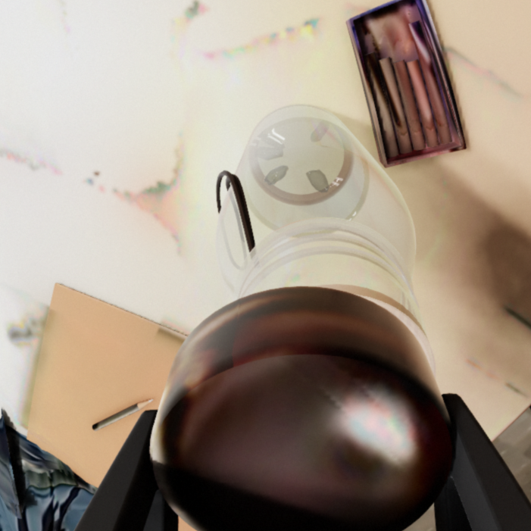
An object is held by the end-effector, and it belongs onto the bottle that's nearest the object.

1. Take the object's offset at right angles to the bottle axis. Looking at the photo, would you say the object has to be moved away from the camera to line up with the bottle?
Yes
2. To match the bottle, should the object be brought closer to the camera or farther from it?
Farther
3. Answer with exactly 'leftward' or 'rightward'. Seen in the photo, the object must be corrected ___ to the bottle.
rightward
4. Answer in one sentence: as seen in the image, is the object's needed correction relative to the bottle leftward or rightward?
Its needed correction is rightward.
